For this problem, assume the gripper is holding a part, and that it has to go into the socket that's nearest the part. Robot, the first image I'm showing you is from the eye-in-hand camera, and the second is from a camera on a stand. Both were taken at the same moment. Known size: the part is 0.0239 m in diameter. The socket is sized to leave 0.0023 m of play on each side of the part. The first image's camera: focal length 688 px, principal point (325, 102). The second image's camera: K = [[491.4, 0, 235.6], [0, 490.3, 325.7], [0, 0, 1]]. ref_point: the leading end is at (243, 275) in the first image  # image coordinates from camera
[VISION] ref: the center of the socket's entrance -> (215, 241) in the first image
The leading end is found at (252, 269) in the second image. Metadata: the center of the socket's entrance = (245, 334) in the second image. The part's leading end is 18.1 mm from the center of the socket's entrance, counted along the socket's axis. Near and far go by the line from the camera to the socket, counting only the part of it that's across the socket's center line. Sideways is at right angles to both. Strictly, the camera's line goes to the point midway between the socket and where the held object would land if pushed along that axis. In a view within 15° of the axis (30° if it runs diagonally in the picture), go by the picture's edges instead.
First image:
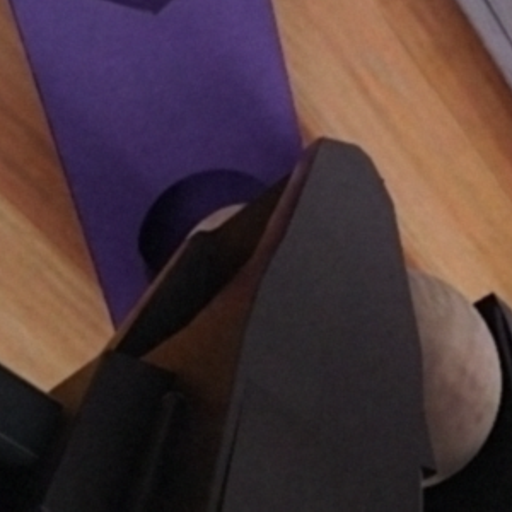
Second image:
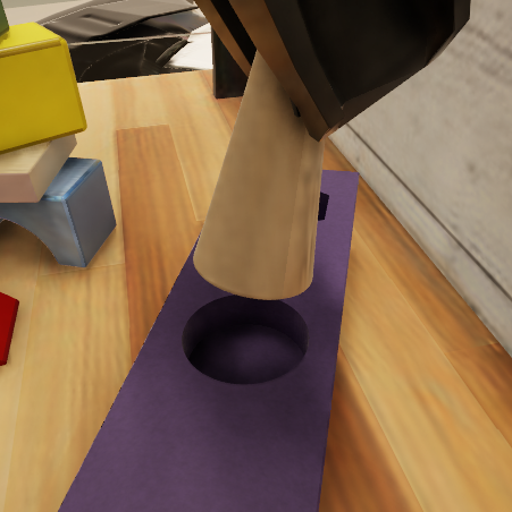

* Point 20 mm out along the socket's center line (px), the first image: (236, 288)
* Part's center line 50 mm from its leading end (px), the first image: (395, 372)
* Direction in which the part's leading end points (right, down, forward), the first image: [-0.41, 0.04, 0.91]
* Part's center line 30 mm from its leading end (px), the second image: (284, 109)
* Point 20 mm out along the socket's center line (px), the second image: (242, 263)
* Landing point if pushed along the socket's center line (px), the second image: (253, 333)
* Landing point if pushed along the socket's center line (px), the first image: (223, 234)

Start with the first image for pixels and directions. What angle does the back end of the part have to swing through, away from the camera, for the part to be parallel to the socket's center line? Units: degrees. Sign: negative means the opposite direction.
10

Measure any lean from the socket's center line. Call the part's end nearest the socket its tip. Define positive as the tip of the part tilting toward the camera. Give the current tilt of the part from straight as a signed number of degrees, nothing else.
-10

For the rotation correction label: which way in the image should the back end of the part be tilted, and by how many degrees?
Left, 10°

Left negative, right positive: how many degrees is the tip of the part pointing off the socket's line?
-10°

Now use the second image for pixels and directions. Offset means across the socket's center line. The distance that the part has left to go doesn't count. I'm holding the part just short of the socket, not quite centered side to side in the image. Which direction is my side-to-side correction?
Leftward.
